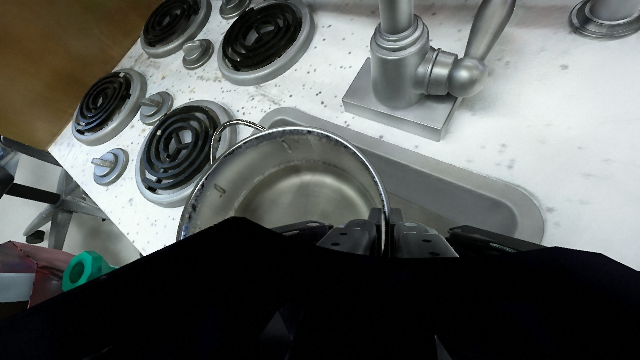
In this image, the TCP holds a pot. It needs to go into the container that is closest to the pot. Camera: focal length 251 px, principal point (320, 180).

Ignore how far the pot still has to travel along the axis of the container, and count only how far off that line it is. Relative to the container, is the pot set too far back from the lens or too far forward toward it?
Too far back from the lens, 9.4 mm.
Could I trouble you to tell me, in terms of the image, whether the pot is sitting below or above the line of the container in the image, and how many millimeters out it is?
Below, 10.7 mm
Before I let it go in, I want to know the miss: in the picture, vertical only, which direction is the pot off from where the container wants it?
Down
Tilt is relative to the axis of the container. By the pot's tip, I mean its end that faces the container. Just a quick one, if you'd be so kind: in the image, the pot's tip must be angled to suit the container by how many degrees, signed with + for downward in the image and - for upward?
-3°
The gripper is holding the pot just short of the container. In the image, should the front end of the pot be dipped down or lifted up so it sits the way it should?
up
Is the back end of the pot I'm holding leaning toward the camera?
Yes.
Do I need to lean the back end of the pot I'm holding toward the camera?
No.
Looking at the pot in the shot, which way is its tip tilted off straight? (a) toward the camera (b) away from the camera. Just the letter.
b
